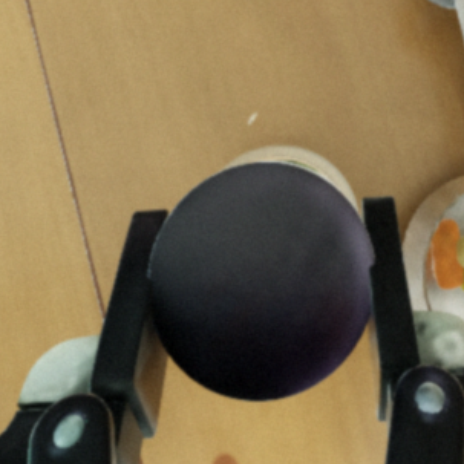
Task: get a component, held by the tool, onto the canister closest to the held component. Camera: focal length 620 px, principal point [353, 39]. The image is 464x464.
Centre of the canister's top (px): [276, 229]
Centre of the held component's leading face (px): [267, 267]
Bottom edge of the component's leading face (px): [264, 380]
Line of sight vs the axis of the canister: 3 degrees
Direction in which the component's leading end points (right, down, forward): [-0.05, 0.18, 0.98]
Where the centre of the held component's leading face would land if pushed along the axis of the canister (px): [270, 261]

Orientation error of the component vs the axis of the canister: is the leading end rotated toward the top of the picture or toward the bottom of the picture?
Up

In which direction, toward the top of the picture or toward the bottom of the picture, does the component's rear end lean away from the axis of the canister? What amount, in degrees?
4 degrees down

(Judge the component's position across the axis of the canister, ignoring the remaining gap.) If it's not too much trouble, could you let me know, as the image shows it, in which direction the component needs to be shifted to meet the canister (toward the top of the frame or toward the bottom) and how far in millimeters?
Toward the top of the frame, 7.0 mm

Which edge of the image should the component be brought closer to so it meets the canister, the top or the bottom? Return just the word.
top
